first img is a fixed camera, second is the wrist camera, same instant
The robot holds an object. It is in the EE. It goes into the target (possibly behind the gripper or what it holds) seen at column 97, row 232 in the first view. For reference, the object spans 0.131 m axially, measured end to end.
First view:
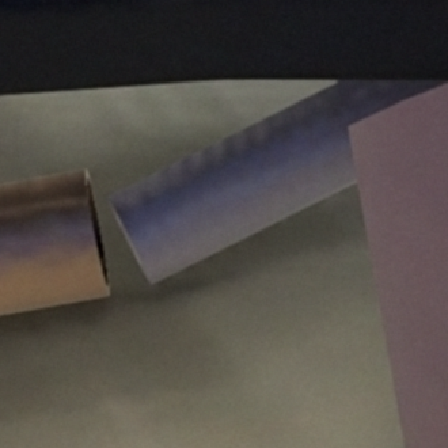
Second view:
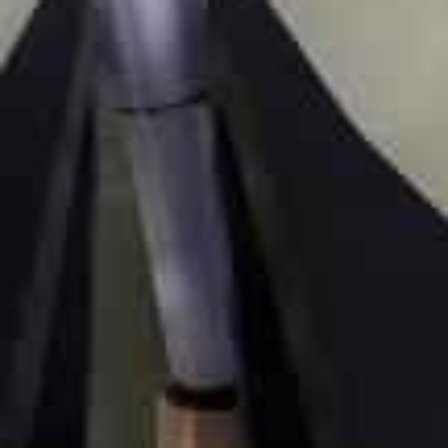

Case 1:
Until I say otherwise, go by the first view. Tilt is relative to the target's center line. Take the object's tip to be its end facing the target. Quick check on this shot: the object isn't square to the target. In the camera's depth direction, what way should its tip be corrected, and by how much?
Away from the camera, 5.1°
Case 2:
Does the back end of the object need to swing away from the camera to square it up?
No
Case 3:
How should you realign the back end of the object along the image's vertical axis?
Tilt it down
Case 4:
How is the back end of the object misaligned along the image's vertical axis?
Tilted up
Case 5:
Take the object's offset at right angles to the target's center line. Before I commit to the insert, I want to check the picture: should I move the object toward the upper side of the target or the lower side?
Move it toward the upper side in the picture.
